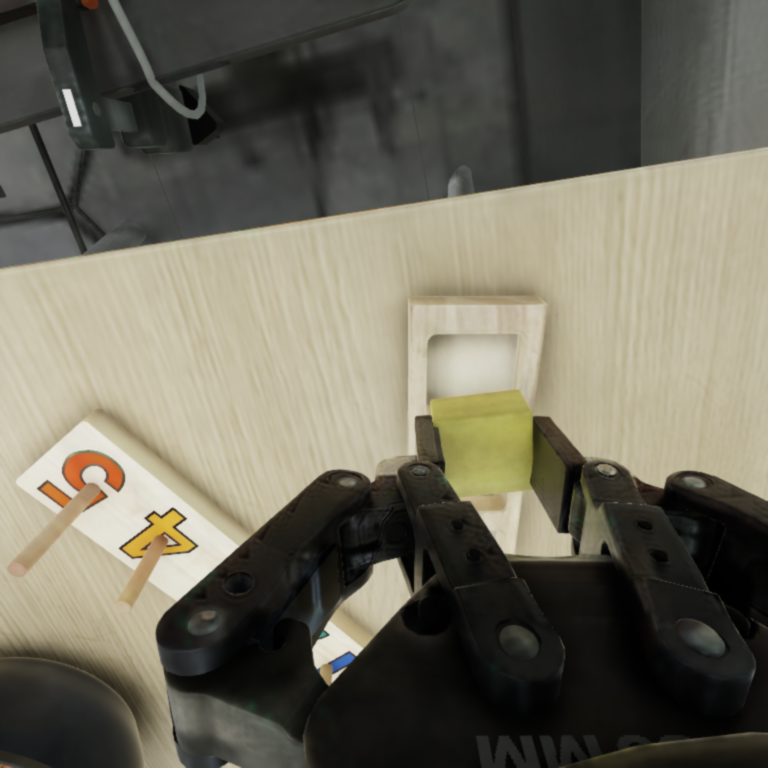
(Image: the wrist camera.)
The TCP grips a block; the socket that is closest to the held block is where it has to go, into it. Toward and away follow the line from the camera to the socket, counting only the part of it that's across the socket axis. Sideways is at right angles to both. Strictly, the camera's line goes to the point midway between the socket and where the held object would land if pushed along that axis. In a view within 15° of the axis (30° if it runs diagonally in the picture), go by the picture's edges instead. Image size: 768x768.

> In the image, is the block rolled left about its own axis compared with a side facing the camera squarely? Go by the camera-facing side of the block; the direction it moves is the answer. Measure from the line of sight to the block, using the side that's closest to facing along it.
No
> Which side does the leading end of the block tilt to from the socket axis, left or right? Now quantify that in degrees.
Right, 1°
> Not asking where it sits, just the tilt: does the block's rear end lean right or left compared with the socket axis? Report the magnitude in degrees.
Left, 1°
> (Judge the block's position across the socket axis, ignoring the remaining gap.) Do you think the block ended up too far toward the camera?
No
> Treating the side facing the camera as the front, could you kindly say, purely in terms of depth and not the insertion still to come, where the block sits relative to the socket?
Behind it
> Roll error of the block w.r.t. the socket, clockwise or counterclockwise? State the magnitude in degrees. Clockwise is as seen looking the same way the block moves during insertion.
Counterclockwise, 8°
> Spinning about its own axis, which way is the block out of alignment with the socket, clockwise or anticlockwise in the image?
It's out anticlockwise.
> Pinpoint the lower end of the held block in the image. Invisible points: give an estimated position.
(477, 431)
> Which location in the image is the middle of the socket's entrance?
(473, 378)
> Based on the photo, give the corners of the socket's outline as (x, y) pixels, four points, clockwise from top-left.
(427, 334), (527, 333), (516, 418), (424, 419)
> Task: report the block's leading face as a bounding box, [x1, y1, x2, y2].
[429, 387, 522, 471]
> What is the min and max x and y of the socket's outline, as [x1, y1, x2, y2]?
[424, 333, 527, 419]
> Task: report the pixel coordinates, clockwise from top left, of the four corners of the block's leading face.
(429, 398), (520, 387), (522, 462), (437, 471)
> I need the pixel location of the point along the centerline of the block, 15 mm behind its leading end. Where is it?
(484, 454)
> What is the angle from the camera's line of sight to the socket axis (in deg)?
26°
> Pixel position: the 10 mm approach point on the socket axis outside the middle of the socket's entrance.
(478, 388)
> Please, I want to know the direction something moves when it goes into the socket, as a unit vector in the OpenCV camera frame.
[0.00, -0.42, 0.91]
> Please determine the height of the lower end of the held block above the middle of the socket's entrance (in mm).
34.4 mm
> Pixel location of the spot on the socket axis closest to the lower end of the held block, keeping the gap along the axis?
(490, 418)
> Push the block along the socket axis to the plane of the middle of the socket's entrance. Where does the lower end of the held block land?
(462, 389)
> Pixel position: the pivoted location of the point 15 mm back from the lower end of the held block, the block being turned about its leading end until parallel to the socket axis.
(485, 454)
